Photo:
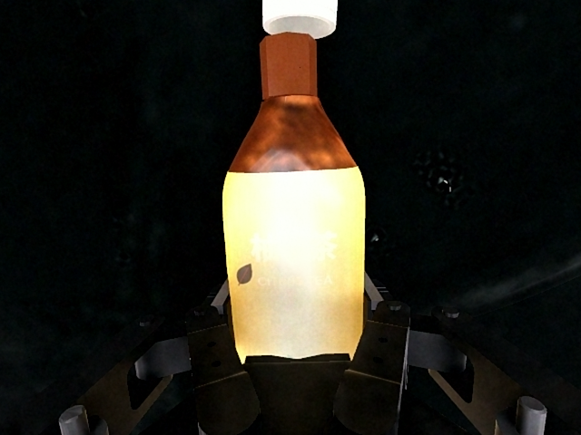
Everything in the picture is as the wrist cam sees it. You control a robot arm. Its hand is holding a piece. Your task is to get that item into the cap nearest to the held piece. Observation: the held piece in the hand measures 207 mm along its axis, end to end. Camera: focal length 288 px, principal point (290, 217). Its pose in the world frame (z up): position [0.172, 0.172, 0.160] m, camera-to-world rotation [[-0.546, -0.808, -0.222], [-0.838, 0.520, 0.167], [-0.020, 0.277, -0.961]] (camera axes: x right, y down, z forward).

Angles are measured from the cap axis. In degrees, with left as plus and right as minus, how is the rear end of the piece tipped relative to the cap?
-4°
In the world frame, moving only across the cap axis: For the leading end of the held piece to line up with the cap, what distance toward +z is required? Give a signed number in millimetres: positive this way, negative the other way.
+1.9
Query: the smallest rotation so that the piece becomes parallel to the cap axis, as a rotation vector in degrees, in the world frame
[-1, -1, -4]
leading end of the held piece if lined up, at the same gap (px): (298, 41)
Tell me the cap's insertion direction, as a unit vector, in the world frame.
[0.83, -0.56, -0.01]
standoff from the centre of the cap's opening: 4.5 mm
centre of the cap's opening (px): (299, 28)
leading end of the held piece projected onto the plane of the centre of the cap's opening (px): (288, 30)
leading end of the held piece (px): (287, 42)
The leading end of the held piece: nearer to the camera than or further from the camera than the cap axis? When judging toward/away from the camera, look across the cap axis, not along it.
further
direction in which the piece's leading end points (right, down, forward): [-0.04, -0.97, -0.25]
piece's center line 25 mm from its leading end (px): (290, 106)
